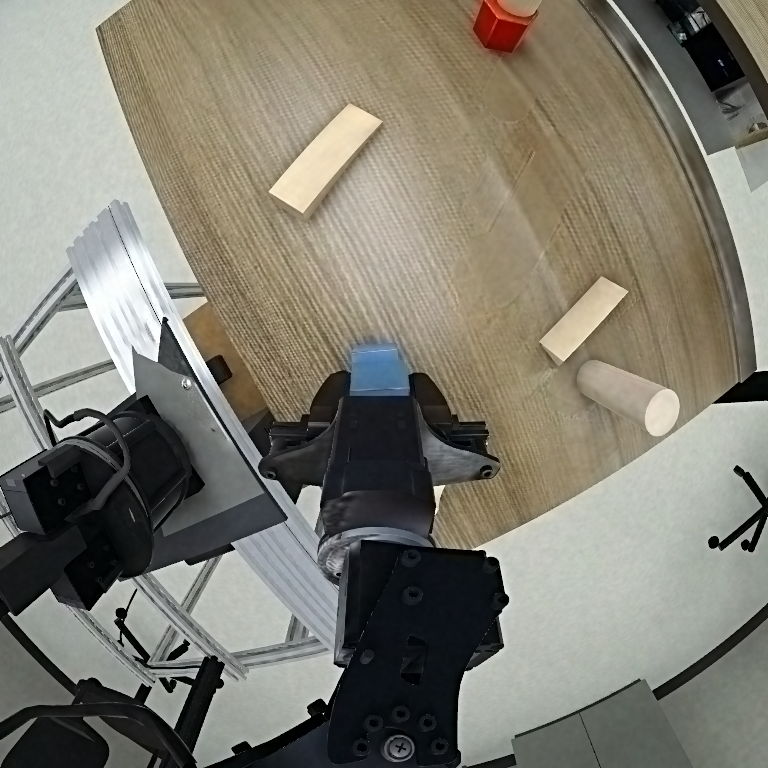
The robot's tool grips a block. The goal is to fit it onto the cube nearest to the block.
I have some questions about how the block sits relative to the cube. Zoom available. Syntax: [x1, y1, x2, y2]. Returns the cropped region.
[340, 320, 440, 420]
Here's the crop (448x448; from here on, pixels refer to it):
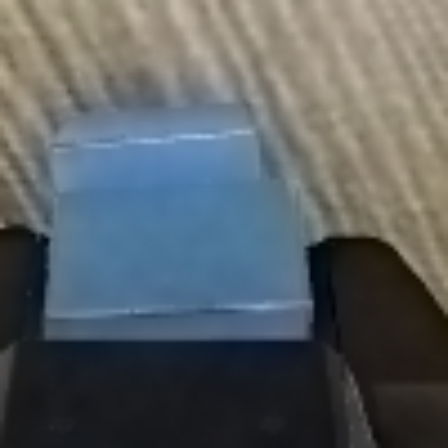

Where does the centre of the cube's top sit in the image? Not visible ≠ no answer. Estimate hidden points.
[163, 242]

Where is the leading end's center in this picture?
[181, 283]

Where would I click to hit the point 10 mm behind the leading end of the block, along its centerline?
[181, 325]

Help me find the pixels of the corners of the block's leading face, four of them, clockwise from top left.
[54, 186], [296, 176], [299, 374], [73, 383]

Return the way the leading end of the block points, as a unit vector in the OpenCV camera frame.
[-0.01, -0.51, 0.86]

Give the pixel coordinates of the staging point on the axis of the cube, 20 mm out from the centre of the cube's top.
[160, 276]

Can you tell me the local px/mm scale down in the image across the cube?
7.0

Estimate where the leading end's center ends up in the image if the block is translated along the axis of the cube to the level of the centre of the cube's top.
[182, 245]

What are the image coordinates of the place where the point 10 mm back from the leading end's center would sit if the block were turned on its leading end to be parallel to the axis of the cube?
[180, 303]

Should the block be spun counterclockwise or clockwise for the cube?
Counterclockwise

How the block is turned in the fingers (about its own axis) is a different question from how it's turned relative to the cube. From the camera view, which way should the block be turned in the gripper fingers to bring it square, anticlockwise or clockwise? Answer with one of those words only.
clockwise

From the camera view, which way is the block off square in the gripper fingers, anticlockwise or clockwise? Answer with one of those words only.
anticlockwise

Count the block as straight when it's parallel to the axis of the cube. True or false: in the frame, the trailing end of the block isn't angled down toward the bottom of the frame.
False

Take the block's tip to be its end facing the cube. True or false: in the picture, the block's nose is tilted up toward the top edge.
True
